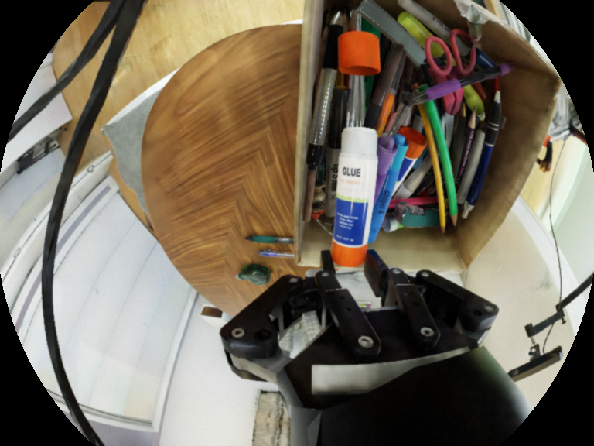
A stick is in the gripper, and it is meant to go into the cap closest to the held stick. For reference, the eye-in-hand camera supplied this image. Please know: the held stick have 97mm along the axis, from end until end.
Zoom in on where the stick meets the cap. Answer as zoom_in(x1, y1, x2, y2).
zoom_in(250, 0, 530, 280)
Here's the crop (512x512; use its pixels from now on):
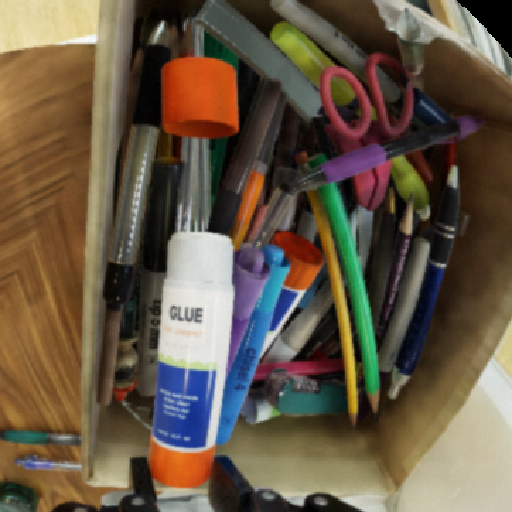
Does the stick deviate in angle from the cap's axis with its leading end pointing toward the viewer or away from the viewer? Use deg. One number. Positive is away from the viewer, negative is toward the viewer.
8
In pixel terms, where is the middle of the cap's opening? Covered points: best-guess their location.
x=200, y=129
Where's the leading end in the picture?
x=201, y=235
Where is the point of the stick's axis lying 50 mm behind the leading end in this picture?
x=194, y=367
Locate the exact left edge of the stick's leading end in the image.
x=171, y=233
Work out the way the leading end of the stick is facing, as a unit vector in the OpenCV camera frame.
[0.01, -0.95, -0.32]
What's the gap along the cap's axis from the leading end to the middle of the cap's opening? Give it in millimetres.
40.8 mm
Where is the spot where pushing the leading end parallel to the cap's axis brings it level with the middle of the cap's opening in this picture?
x=200, y=129
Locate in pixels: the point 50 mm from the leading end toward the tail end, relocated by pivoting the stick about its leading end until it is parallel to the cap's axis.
x=194, y=362
